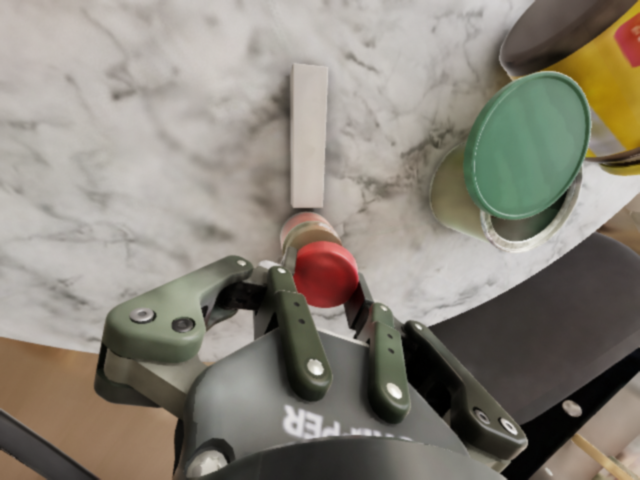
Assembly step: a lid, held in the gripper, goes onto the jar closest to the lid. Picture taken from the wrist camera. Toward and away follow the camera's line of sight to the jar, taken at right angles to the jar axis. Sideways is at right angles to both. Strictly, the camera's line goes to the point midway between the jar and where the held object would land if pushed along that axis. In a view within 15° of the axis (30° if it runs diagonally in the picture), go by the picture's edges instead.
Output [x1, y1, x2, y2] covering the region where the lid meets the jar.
[280, 200, 390, 310]
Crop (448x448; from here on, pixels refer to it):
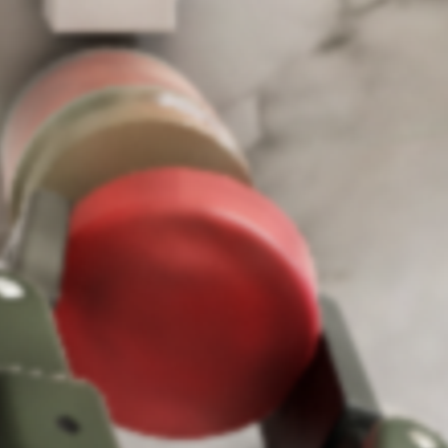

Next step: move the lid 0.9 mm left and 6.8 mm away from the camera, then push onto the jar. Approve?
No. That move goes the wrong way. Tilt the lid's rear end 17° right, pivoting on its leading end. Shift the lid 0.9 mm left and 6.8 mm toward the camera. Then guide it straight on.

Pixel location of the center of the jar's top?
(146, 236)

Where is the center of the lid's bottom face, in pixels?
(179, 288)

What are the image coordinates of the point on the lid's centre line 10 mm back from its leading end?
(178, 324)

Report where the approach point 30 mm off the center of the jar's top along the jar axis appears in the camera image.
(188, 318)

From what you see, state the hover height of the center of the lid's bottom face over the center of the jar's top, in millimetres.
9.0 mm

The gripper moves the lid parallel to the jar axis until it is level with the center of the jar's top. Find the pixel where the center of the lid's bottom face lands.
(167, 265)
